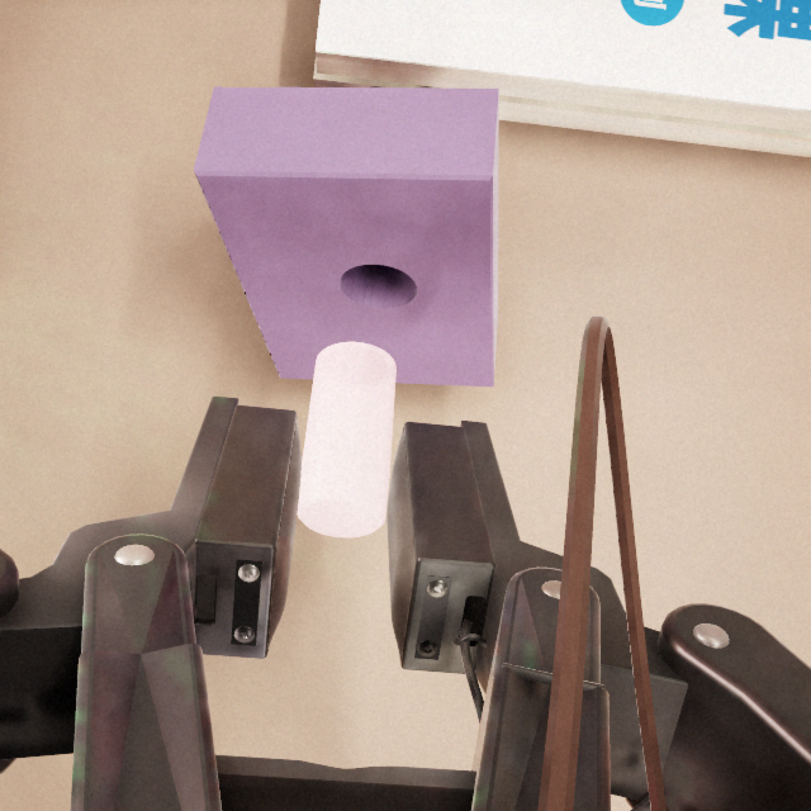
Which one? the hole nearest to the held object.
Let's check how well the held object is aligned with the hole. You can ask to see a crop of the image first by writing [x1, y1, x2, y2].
[140, 120, 630, 610]
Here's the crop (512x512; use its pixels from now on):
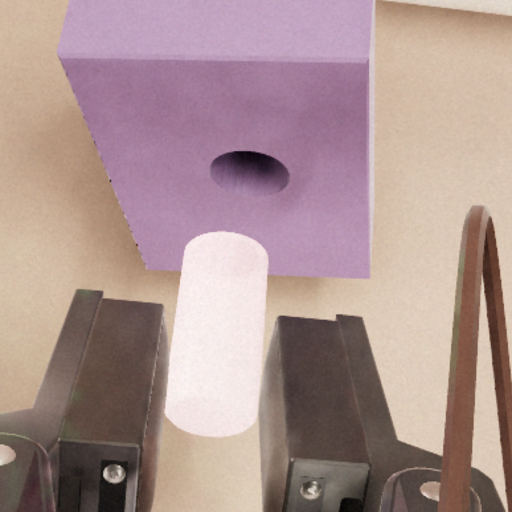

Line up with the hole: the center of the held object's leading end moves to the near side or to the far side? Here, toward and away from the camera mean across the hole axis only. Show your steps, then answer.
Leading end at (226, 257), hole at (249, 174)
Gap along the axis ≈ 24.7 mm
Pushed straight in, it lands at (241, 145)
Its miss has a component of 27.4 px to the near side
Scale that way ≈ 2.86 px/mm
Offset = 27.4 / 2.86 = 9.6 mm
So: far side

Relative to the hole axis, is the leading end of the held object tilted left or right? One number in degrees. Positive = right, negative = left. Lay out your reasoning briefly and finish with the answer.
Leading end at (226, 257)
30 mm back along its center line: (211, 404)
If it were straight, that would be at (205, 411)
The difference has a component of 5.0 px right
At about 5.97 px/mm, that's 5.0 / 5.97 = 0.8 mm
Its back end leans asin(0.8 / 30) = 2° that way, so its leading end points left
So: -2

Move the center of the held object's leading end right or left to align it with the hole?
right

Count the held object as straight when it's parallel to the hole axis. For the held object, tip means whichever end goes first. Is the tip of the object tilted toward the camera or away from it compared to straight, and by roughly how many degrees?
Away from the camera, 7°

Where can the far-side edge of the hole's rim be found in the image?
(246, 196)

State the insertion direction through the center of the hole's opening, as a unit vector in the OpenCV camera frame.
[0.09, -0.89, 0.45]

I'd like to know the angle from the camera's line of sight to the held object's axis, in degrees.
55

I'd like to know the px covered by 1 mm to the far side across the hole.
2.7
